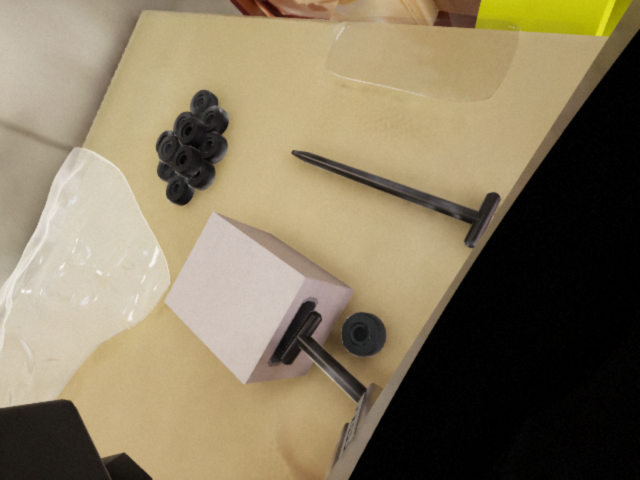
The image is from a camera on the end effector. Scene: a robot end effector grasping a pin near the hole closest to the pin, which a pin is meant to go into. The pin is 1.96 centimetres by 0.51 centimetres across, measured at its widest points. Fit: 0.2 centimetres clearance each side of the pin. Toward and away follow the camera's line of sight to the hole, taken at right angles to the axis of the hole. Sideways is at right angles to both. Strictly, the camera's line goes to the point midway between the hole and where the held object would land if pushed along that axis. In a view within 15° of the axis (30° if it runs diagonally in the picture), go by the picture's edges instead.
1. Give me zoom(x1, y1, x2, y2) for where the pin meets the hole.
zoom(240, 270, 390, 420)
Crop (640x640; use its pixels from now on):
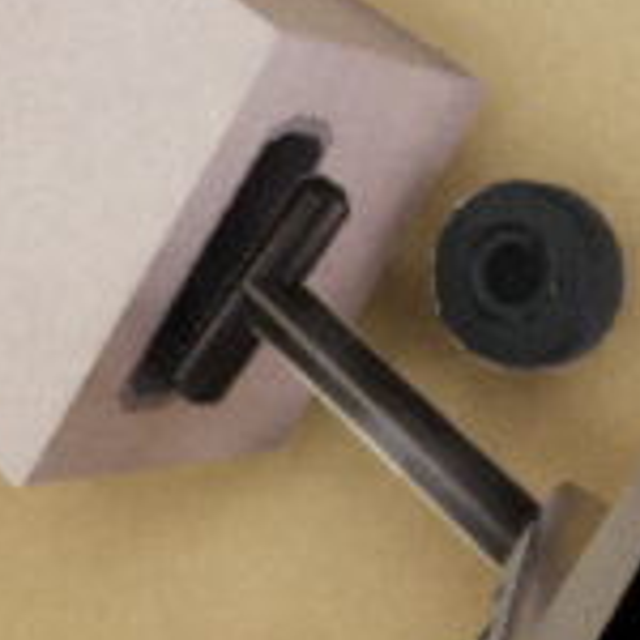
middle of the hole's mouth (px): [228, 265]
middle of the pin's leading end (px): [242, 271]
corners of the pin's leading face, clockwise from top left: [299, 159], [329, 172], [186, 381], [152, 373]
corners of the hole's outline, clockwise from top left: [272, 128], [333, 138], [187, 392], [118, 397]
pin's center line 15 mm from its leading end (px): [371, 394]
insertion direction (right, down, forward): [-0.72, -0.45, 0.53]
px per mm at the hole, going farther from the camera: 6.0
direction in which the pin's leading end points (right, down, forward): [-0.65, -0.44, 0.63]
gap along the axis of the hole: 1 mm
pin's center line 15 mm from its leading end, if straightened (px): [385, 391]
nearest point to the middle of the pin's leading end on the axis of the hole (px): [238, 273]
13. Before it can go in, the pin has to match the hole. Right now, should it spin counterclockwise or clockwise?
counterclockwise
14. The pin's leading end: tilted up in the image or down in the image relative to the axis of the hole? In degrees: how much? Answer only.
3° up
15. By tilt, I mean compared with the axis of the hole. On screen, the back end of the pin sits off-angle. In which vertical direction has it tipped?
Down
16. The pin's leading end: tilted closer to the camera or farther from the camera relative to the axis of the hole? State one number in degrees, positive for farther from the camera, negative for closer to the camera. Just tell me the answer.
6
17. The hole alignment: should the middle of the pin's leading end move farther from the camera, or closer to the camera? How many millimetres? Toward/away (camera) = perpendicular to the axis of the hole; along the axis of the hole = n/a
0 mm
